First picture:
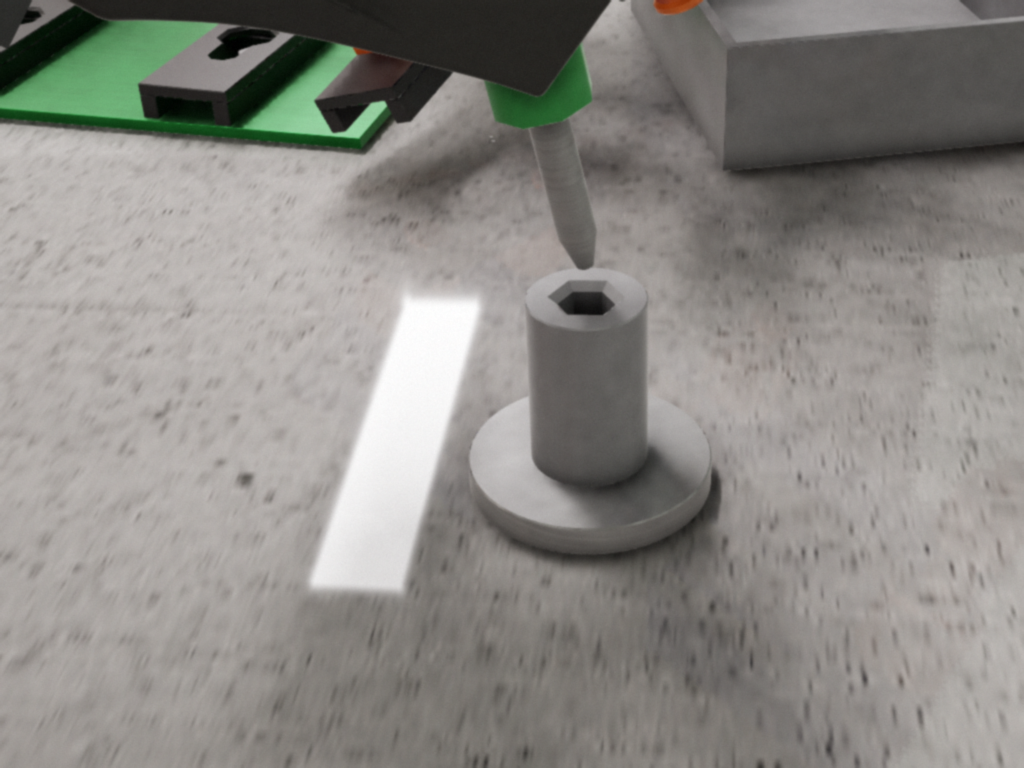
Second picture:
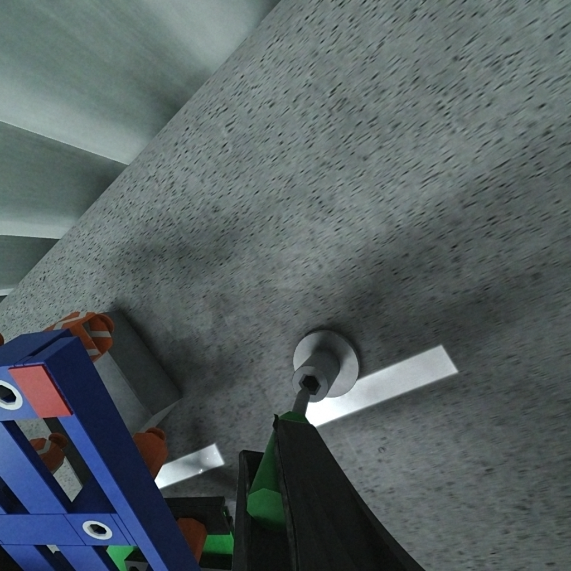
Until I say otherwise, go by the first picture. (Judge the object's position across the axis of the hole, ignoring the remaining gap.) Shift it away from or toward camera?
Toward
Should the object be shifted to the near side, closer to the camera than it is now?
Yes
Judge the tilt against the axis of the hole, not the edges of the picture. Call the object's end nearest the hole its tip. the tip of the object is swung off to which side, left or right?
right
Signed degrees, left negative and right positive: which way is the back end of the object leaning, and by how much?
-11°
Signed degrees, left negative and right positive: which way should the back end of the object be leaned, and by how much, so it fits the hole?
+11°
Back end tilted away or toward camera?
toward
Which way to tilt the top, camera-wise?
Away from the camera.
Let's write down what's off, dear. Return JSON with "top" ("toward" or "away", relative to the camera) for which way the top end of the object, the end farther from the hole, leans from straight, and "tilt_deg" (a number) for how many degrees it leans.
{"top": "toward", "tilt_deg": 3}
